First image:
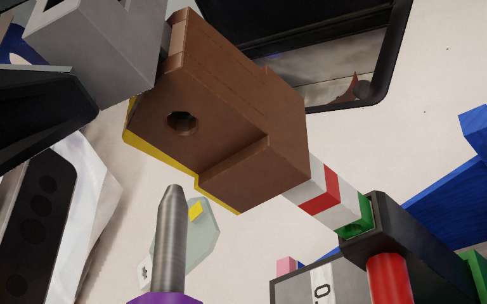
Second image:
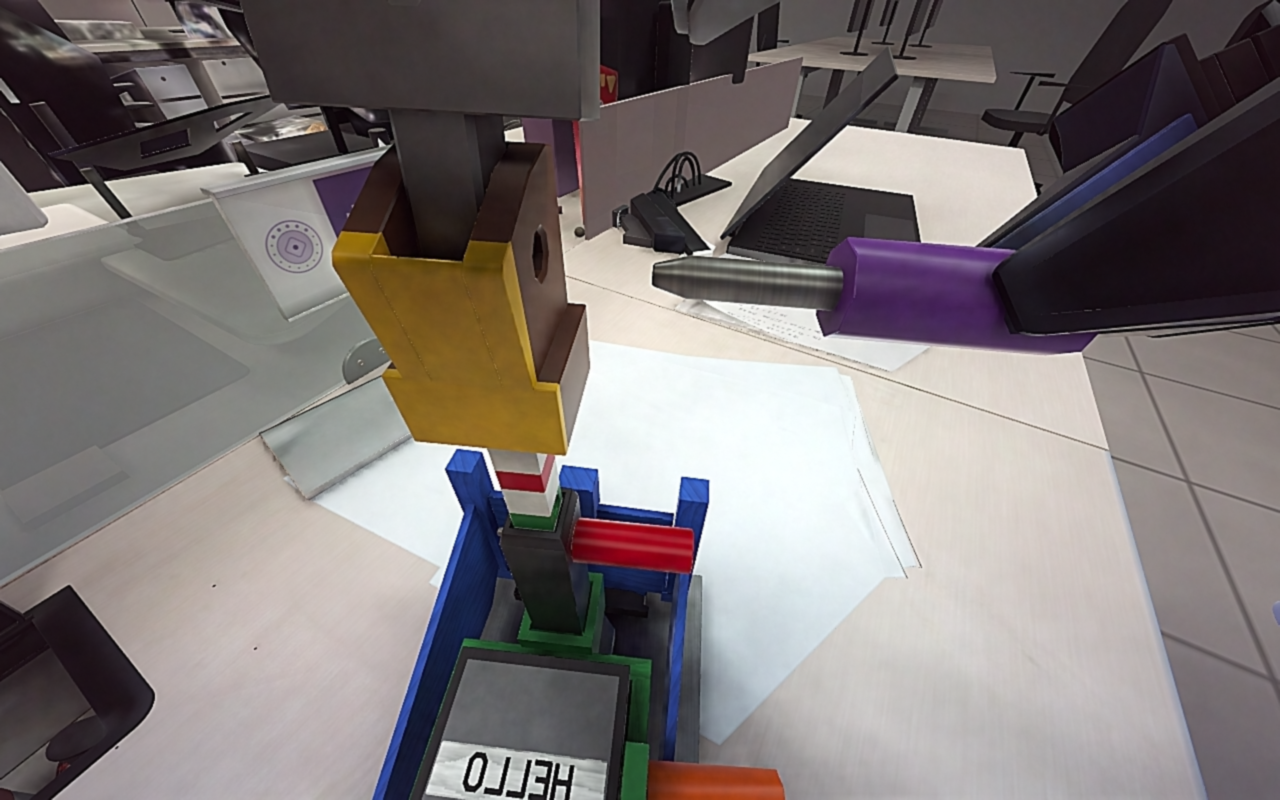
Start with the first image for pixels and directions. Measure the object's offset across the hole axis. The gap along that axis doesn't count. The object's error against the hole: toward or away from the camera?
Away
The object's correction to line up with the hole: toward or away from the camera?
Toward
